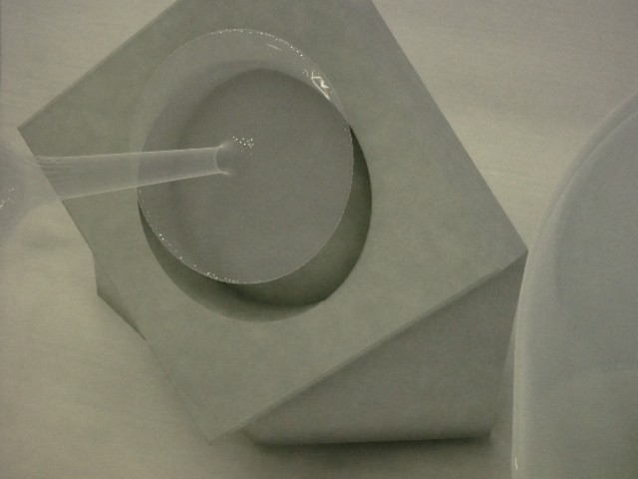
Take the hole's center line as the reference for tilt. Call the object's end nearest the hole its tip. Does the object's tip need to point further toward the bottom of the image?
No
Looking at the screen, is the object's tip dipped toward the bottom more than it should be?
Yes
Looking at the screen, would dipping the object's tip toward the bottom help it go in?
No
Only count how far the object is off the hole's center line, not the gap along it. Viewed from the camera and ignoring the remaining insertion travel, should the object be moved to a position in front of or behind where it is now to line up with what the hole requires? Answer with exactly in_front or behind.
behind
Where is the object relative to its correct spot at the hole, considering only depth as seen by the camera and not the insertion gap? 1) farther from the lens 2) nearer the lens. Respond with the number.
2
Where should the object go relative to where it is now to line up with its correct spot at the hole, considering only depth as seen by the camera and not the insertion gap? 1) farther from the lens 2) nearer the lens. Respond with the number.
1
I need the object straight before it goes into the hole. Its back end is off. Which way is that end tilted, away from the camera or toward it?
Away from the camera.
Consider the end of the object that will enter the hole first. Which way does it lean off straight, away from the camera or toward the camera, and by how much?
Toward the camera, 4°
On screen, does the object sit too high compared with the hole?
Yes
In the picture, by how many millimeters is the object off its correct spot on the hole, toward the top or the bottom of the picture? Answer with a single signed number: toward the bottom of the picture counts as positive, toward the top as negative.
-9 mm
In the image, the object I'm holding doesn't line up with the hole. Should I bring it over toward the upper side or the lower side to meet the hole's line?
lower
